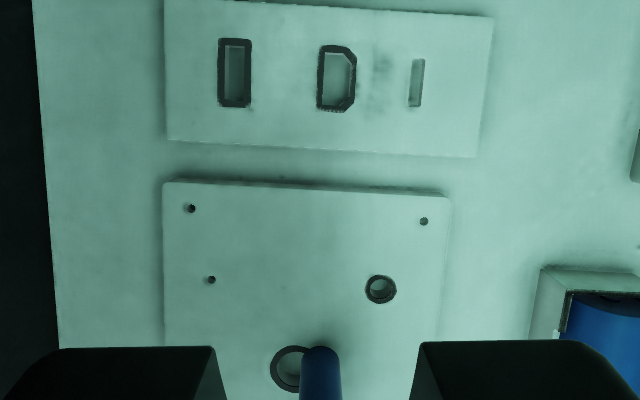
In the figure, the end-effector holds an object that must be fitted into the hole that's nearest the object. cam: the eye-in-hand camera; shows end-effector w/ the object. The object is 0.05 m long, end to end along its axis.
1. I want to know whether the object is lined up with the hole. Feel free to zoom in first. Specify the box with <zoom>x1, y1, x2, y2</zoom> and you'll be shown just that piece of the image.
<zoom>230, 240, 390, 400</zoom>
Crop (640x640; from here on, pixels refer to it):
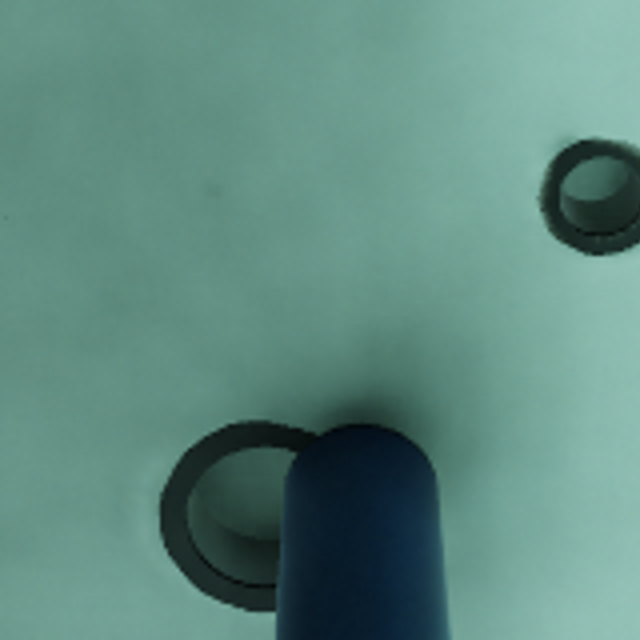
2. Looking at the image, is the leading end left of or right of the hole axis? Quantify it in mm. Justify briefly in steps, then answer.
Leading end at (361, 491), hole at (266, 519)
Gap along the axis ≈ 1.7 mm
Pushed straight in, it lands at (361, 482)
Its miss has a component of 93.8 px right
Scale that way ≈ 9.57 px/mm
Offset = 93.8 / 9.57 = 9.8 mm
Final answer: right, 9.8 mm
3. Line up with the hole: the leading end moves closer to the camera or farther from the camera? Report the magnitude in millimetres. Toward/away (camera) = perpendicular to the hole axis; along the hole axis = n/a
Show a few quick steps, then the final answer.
Leading end at (361, 491), hole at (266, 519)
Gap along the axis ≈ 1.7 mm
Pushed straight in, it lands at (361, 482)
Its miss has a component of 39.7 px closer to the camera
Scale that way ≈ 8.54 px/mm
Offset = 39.7 / 8.54 = 4.6 mm
Final answer: farther, 4.6 mm
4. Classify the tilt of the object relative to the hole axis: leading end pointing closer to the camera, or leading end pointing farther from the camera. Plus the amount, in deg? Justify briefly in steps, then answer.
Leading end at (361, 491)
20 mm back along its center line: (362, 612)
If it were straight, that would be at (362, 616)
The difference has a component of 4.3 px closer to the camera
At about 9.5 px/mm, that's 4.3 / 9.5 = 0.5 mm
Its rear end leans asin(0.5 / 20) = 1° that way, so its leading end points farther from the camera
Final answer: farther, 1°
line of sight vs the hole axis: 34°
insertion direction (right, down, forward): [-0.01, -0.22, 0.97]
